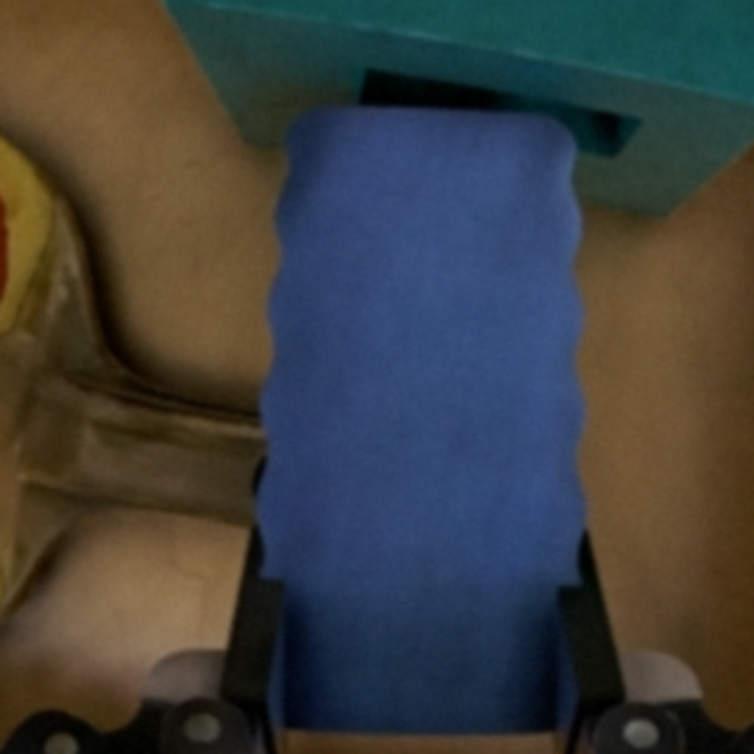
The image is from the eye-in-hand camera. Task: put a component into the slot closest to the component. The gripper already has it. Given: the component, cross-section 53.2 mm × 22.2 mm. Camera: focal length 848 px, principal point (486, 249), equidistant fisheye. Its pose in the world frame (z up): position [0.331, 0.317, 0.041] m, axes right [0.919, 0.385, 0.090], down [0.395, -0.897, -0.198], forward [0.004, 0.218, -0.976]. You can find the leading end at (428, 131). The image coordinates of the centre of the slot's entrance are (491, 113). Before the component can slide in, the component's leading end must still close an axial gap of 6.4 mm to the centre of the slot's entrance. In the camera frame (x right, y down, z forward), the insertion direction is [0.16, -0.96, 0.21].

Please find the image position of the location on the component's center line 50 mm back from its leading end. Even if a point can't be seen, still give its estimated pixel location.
(420, 395)
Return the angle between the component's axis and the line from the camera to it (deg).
64°
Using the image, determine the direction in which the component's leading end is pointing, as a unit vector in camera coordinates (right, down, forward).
[0.01, -0.95, 0.31]
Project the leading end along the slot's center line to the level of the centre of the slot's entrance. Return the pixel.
(434, 100)
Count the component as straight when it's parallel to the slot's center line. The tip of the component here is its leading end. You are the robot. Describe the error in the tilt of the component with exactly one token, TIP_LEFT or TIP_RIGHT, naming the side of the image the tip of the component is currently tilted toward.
TIP_LEFT
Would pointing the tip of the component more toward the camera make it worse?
No
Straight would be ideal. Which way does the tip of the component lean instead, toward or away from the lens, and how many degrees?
Away from the lens, 6°
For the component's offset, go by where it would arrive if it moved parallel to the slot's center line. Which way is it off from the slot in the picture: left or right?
Left
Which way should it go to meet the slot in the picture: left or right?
Right
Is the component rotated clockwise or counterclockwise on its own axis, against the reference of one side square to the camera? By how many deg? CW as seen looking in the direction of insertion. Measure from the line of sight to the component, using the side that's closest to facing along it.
Clockwise, 1°
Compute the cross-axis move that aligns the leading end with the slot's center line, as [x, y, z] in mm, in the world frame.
[11.0, 2.6, -1.4]
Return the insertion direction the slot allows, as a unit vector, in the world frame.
[-0.23, 0.97, 0.00]
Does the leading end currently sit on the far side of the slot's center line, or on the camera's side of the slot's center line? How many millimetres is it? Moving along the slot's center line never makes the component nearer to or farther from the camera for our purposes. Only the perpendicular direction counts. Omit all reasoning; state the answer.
Camera's side, 1.3 mm
